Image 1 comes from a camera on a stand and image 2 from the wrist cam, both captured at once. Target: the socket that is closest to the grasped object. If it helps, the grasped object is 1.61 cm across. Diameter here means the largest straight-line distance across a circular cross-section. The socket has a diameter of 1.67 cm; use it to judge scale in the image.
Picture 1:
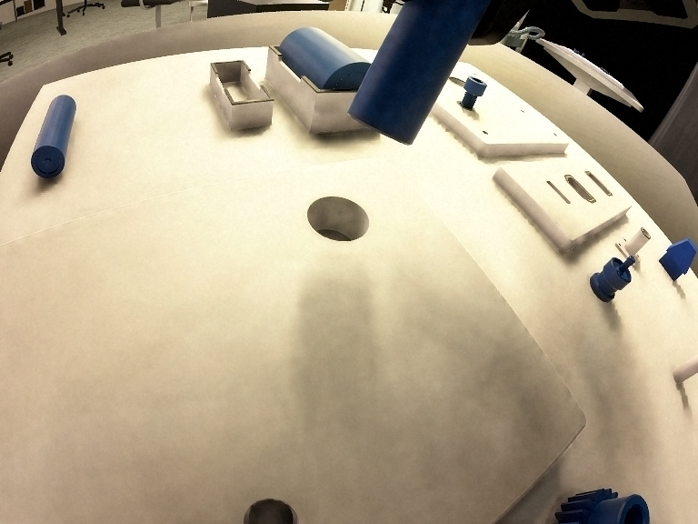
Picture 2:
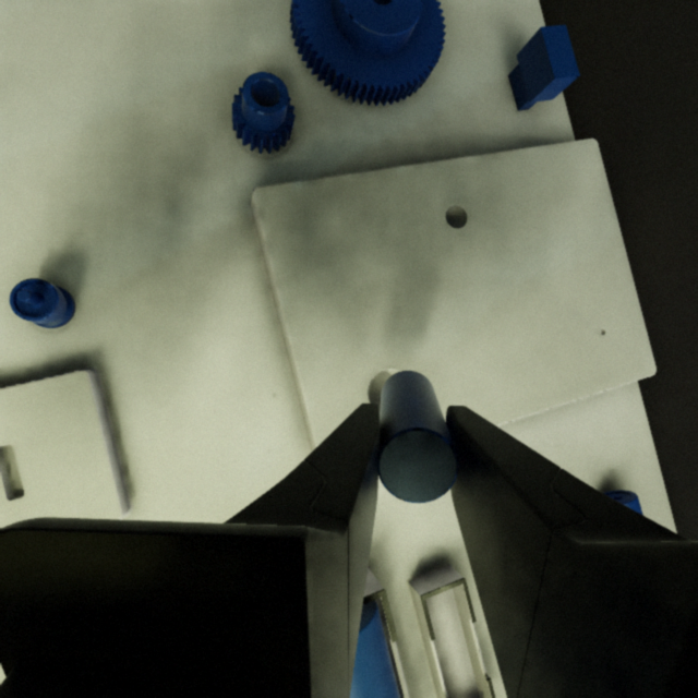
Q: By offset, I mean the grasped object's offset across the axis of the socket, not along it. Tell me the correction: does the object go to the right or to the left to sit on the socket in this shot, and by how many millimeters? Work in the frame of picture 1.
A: To the left, 3 millimeters
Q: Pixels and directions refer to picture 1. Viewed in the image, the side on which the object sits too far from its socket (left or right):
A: Right
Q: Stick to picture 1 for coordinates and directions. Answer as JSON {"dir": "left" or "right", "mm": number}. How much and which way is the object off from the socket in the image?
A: {"dir": "right", "mm": 3}
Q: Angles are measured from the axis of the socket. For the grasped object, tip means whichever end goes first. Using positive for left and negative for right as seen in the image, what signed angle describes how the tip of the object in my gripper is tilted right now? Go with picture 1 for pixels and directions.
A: 10°
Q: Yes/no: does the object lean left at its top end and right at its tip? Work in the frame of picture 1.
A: no
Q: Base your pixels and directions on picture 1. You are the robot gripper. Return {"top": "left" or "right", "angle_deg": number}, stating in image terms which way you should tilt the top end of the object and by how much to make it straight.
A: {"top": "left", "angle_deg": 10}
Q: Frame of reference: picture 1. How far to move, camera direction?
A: 2 mm toward the camera.
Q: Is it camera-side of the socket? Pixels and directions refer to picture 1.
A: No.
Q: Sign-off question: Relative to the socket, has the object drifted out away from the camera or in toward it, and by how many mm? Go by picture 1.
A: Out away from the camera, 2 mm
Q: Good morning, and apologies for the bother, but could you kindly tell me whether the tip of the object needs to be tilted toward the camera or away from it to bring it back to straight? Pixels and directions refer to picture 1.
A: Away
